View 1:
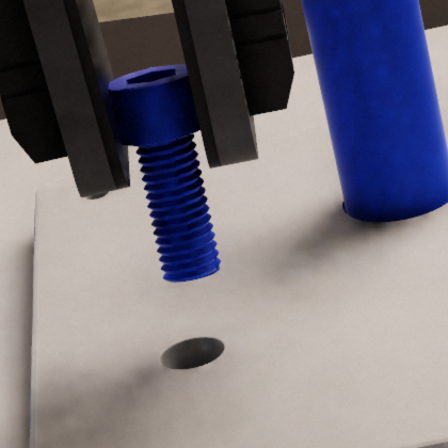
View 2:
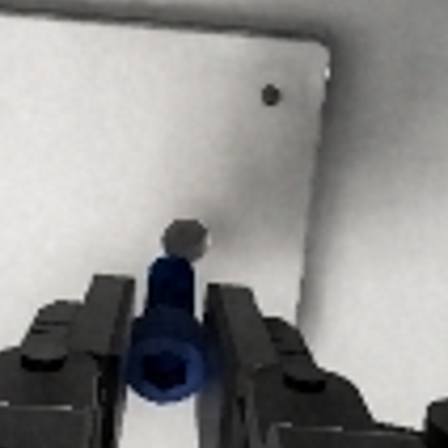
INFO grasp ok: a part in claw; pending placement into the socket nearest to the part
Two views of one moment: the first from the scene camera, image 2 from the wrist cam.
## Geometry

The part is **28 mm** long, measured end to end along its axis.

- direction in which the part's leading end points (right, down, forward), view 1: [0.21, 0.94, 0.27]
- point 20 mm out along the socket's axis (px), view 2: (186,279)
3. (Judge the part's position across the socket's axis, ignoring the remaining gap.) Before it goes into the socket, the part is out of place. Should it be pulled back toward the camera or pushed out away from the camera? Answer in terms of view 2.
Pulled back
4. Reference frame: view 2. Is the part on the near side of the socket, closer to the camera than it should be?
No
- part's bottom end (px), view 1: (192,273)
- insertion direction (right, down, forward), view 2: [-0.01, -0.24, 0.97]
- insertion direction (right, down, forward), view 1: [0.22, 0.87, 0.44]
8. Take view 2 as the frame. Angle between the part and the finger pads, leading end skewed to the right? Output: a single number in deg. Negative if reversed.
1
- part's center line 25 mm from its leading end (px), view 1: (155,98)
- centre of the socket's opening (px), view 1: (191,352)
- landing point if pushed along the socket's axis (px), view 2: (172,253)
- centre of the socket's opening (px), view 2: (185,240)
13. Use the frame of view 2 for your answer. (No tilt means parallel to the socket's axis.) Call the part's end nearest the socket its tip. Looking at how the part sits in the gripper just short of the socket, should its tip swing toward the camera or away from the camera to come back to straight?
Its tip should swing 11° away from the camera.
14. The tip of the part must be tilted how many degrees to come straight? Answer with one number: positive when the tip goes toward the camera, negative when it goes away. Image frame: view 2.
-11°
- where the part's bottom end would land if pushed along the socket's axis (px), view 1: (208,340)
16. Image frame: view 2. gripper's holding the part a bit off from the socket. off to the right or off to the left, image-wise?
to the left
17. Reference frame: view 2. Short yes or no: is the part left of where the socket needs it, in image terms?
Yes
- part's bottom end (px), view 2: (171,272)
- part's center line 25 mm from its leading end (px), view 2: (165,358)
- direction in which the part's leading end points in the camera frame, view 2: [0.02, -0.42, 0.91]
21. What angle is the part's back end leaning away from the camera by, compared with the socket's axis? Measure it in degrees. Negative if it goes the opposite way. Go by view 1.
11
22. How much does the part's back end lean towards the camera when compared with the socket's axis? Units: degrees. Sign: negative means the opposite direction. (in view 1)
-11
